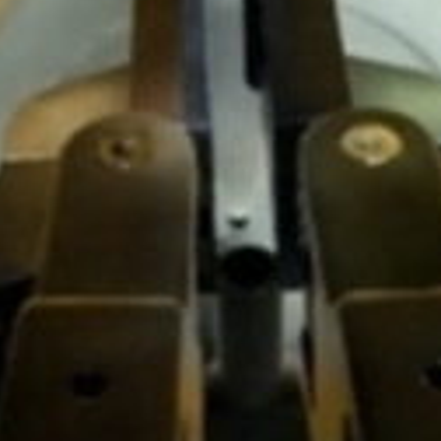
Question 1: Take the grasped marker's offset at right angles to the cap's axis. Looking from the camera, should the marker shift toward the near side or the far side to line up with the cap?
Far side
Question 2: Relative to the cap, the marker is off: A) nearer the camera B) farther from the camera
A
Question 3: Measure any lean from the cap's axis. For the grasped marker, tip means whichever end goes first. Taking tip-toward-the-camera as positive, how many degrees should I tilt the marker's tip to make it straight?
9 degrees
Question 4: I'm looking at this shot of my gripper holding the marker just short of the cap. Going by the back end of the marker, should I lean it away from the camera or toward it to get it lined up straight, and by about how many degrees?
Away from the camera, 9°
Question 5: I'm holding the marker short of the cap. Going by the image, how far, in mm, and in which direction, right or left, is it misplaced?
1.0 mm, left
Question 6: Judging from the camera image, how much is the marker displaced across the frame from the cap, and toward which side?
1.0 mm toward the left
